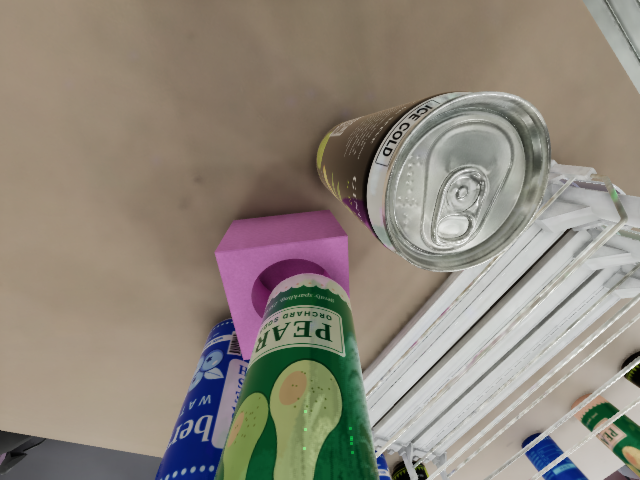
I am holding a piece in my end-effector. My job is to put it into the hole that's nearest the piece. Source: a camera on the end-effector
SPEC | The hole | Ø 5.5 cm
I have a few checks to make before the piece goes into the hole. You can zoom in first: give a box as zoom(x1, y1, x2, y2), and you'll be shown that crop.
zoom(70, 120, 430, 480)
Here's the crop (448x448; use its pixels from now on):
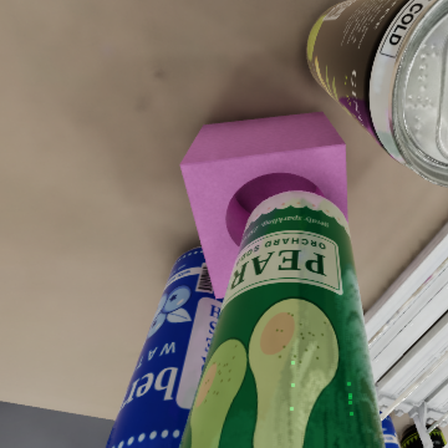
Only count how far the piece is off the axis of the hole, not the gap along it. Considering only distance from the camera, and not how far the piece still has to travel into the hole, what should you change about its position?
Move it closer to the camera
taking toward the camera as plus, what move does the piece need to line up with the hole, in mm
+3 mm
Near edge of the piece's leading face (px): (293, 189)
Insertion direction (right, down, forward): [-0.15, -0.37, 0.92]
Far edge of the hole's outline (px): (284, 258)
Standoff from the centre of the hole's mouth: 7 mm
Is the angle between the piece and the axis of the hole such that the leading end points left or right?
Right
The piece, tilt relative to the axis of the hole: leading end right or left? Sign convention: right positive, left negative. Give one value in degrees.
8.8
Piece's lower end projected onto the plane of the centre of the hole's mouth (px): (296, 219)
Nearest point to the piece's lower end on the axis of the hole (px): (279, 226)
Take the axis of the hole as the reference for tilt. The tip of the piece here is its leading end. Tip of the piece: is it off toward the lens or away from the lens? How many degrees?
Toward the lens, 2.5°
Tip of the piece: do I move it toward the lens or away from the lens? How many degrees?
Away from the lens, 2.5°
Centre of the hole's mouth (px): (278, 218)
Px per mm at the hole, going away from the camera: 1.6
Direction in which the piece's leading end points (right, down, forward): [0.00, -0.43, 0.90]
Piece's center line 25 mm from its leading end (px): (295, 264)
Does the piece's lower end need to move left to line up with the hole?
Yes
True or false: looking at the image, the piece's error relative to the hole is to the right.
True
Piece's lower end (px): (298, 227)
